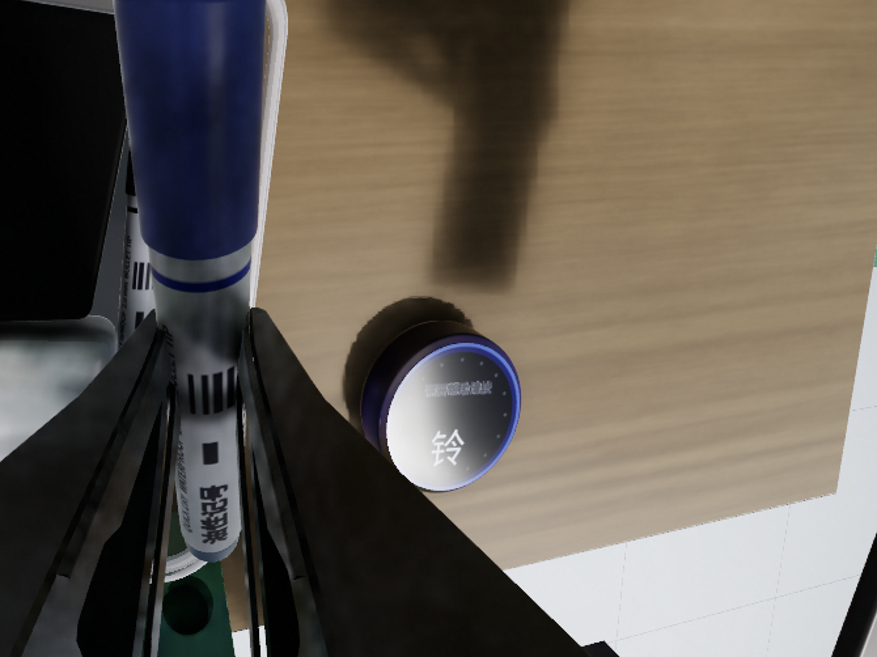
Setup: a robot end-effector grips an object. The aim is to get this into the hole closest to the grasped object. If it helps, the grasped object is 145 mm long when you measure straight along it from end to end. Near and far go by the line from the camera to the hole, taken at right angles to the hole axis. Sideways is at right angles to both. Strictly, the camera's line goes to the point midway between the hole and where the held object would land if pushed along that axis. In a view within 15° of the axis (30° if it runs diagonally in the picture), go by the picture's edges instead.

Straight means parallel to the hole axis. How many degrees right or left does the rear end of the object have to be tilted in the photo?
12.4° right.
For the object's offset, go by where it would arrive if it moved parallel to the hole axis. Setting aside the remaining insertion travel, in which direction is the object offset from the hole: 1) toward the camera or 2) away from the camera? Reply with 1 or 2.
2
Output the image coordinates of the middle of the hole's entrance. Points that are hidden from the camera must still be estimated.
[187, 604]
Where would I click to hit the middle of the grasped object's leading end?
[211, 535]
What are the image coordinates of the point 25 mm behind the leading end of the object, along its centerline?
[209, 487]
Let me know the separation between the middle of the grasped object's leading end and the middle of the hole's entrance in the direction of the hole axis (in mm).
53.3
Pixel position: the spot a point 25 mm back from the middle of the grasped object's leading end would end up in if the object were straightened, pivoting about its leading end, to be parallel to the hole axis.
[228, 497]
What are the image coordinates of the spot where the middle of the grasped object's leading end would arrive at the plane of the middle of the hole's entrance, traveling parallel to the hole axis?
[185, 592]
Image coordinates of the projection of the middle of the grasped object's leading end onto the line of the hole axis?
[214, 548]
